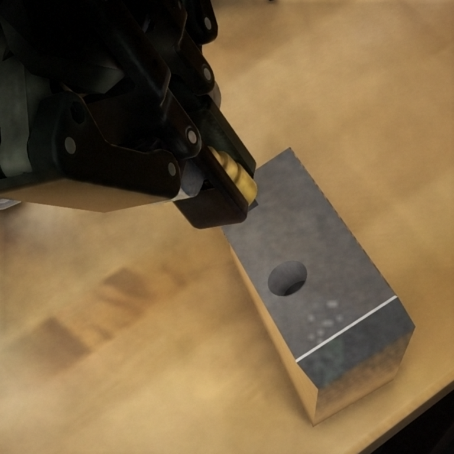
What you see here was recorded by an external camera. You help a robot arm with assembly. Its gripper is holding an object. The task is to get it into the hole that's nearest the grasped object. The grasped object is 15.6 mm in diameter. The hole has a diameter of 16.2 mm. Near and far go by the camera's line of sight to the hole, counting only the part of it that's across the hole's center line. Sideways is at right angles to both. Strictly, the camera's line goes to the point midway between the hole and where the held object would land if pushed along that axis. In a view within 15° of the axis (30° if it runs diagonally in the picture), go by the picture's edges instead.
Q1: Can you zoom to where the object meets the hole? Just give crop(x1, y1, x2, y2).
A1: crop(190, 150, 360, 320)
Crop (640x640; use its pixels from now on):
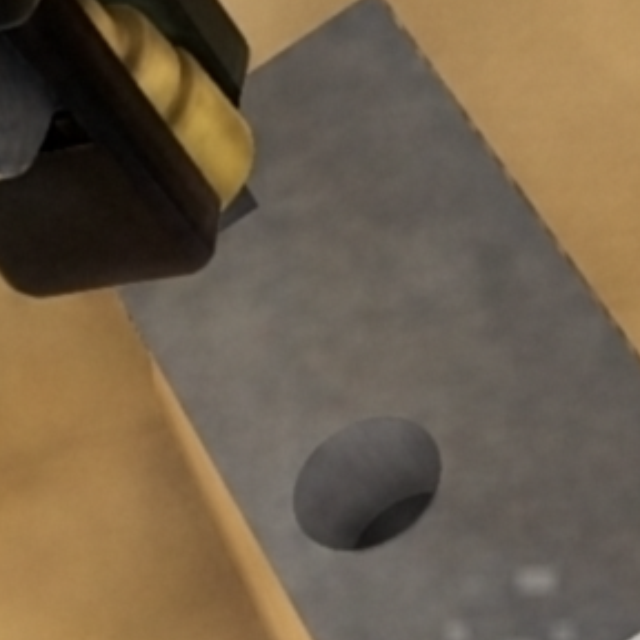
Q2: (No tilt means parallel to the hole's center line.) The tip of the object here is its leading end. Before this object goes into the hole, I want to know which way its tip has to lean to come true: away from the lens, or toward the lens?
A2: Away from the lens
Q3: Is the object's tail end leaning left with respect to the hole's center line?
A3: Yes
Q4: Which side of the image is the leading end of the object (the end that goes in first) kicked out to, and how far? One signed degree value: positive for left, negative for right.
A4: -3°
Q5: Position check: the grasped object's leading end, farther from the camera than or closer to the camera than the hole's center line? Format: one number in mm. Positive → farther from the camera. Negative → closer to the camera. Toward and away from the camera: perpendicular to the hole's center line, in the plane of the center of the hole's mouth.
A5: 3.6
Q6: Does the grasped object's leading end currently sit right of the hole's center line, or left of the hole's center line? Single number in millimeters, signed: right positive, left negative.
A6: 3.0
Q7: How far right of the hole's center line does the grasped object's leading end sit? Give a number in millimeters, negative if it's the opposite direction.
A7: 3.0
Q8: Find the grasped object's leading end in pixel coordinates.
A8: x=182, y=176
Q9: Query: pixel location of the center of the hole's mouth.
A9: x=366, y=482
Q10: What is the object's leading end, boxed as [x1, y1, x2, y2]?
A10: [109, 109, 256, 244]
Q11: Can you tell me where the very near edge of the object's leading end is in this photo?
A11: x=215, y=222
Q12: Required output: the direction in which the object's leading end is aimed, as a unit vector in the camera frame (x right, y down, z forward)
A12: [0.49, 0.55, 0.67]
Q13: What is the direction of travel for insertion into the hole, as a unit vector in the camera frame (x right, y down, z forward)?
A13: [0.43, 0.57, 0.70]
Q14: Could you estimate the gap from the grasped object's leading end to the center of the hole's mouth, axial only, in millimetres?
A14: 46.3
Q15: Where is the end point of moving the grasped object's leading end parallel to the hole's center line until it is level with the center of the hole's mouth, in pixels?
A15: x=374, y=443
